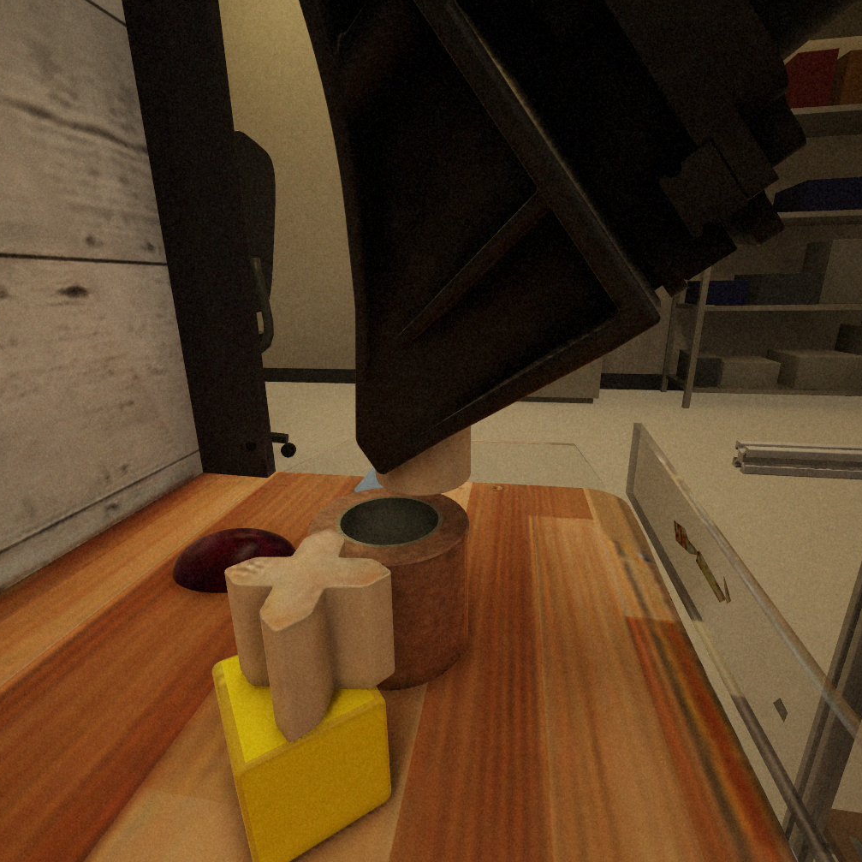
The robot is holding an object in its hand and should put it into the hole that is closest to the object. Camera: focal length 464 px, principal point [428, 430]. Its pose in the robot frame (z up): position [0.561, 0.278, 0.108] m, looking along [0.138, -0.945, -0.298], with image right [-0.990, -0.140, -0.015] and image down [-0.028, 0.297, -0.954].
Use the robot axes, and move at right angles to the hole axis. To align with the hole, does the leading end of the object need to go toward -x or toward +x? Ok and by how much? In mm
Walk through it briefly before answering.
Move to the right ≈ -10.6 mm, along [-0.98, -0.20, 0.00]
Move further from the camera ≈ -1.2 mm, along [0.20, -0.98, 0.00]
x: -10.6 × -0.98 + -1.2 × 0.2 = 10.1 mm
=> +x, 10.1 mm

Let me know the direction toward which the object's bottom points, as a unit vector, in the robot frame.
[-0.01, -0.07, -1.00]

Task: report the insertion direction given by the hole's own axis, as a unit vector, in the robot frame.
[0.00, 0.00, -1.00]

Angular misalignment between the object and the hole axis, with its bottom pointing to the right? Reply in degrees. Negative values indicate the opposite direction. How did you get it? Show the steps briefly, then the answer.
Bottom at [423, 473]
10 mm back along its center line: [422, 442]
If it were straight, that would be at [422, 441]
The difference has a component of 0.8 px to the left
At about 3.43 px/mm, that's 0.8 / 3.43 = 0.2 mm
Its top leans asin(0.2 / 10) = 1° that way, so its bottom points to the right
=> 1

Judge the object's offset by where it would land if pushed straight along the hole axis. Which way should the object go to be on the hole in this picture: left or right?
left

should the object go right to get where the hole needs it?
no

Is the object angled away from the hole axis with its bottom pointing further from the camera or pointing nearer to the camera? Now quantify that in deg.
Further, 4 deg

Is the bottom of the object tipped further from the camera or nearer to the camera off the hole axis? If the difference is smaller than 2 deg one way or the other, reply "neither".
Further
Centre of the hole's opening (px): [389, 519]
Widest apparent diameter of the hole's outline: 98 px
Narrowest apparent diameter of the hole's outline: 47 px
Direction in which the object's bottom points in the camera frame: [0.03, 0.93, 0.36]
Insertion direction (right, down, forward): [0.01, 0.95, 0.30]
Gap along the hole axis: 14.1 mm
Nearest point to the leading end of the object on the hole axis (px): [387, 476]
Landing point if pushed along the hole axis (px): [424, 515]
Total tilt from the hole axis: 4 deg
